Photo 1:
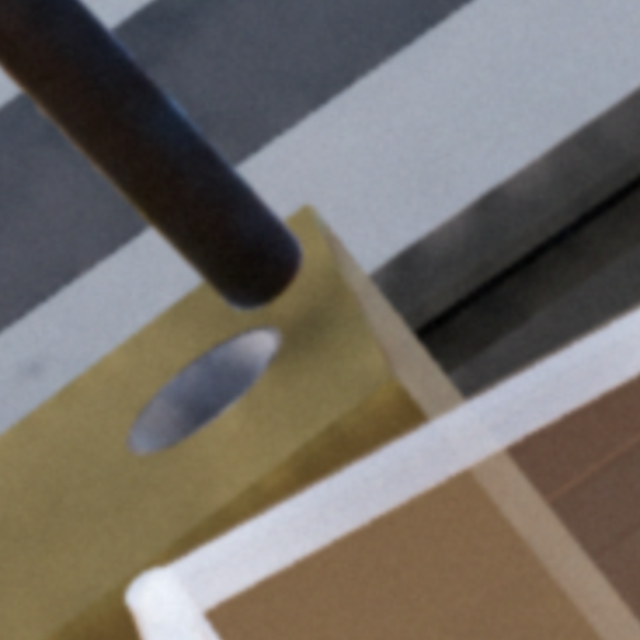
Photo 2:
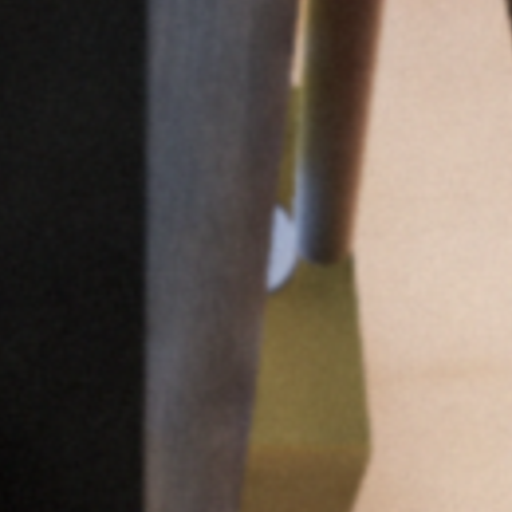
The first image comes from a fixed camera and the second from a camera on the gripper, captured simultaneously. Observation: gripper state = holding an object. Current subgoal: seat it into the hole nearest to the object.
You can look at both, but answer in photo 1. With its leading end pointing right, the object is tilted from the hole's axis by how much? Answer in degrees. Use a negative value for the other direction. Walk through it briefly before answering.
Leading end at (277, 287)
10 mm back along its center line: (147, 148)
If it were straight, that would be at (160, 138)
The difference has a component of 15.9 px left
At about 20.01 px/mm, that's 15.9 / 20.01 = 0.8 mm
Its rear end leans asin(0.8 / 10) = 5° that way, so its leading end points right
So: +5
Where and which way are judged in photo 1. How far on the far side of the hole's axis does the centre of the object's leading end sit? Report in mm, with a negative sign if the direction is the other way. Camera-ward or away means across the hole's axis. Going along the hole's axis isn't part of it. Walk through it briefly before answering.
Photo 1: leading end at (277, 287), hole at (203, 390)
Photo 2: leading end at (323, 243), hole at (242, 243)
Let g be the gap along the axis, d the offset away from photo 1's camera, and s the offset to the right in photo 1
s ≈ 6.1 mm
In photo 1 it looks 1.7 mm out along the axis: 0.95 g + 0.31 d = 1.7
In photo 2 it looks 1.3 mm out along the axis: 0.45 g + 0.85 d + 0.28 s = 1.3
Solving: g = 2.4 mm, d = -1.7 mm
So: -1.7
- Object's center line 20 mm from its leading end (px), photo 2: (334, 118)
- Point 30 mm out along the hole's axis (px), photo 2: (281, 46)
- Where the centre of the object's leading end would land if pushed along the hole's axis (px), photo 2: (319, 257)
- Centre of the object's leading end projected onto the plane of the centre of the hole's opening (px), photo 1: (305, 323)
